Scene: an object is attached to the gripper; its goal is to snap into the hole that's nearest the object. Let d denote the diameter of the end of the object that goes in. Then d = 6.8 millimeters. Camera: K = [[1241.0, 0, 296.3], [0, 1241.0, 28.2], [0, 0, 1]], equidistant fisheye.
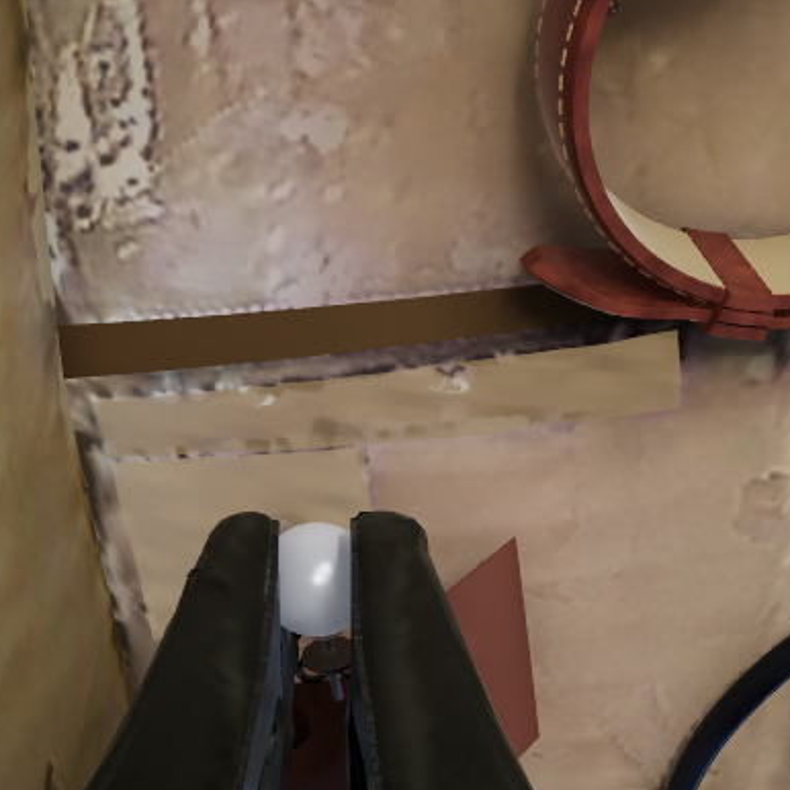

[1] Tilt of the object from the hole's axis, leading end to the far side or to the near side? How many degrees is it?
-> Far side, 5.6°
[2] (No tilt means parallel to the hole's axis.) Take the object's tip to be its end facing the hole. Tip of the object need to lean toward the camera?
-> Yes
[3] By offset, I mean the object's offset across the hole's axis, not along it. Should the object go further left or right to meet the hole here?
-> left
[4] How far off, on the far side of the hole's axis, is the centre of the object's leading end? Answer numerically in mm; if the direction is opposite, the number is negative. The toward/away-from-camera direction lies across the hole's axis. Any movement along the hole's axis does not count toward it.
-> -2.3
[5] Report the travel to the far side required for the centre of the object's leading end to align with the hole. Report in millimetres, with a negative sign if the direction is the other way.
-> 2.3
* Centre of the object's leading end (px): (338, 699)
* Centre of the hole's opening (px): (266, 730)
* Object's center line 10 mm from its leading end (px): (322, 612)
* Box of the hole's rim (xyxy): [221, 703, 312, 759]
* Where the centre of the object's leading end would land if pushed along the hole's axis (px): (344, 730)
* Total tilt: 5.7°
